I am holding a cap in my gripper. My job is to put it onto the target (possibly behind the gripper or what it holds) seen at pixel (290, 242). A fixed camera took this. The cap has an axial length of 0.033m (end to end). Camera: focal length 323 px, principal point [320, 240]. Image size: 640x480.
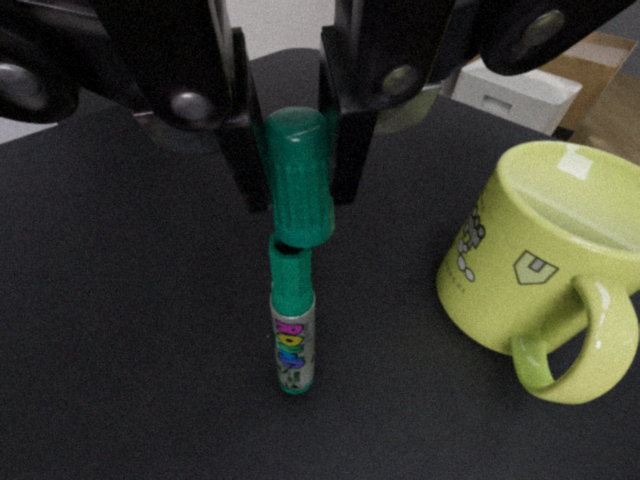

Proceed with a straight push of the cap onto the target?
Not yet. Tilt the cap's back end 4° to the right and 4° nearer to the camera, pivoting on its lower end. Move the cap 4.5 mm to the left and 2.9 mm nearer to the camera. Then slide it straight on.
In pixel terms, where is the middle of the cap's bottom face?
[305, 226]
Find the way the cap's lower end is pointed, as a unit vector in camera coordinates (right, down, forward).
[0.03, 0.70, 0.71]
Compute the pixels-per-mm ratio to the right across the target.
3.4
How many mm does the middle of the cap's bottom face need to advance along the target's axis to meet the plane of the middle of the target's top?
3.3 mm
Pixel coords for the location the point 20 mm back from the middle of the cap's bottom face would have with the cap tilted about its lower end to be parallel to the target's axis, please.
[305, 170]
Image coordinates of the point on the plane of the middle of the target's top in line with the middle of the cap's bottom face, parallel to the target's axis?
[305, 234]
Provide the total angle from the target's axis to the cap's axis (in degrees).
6
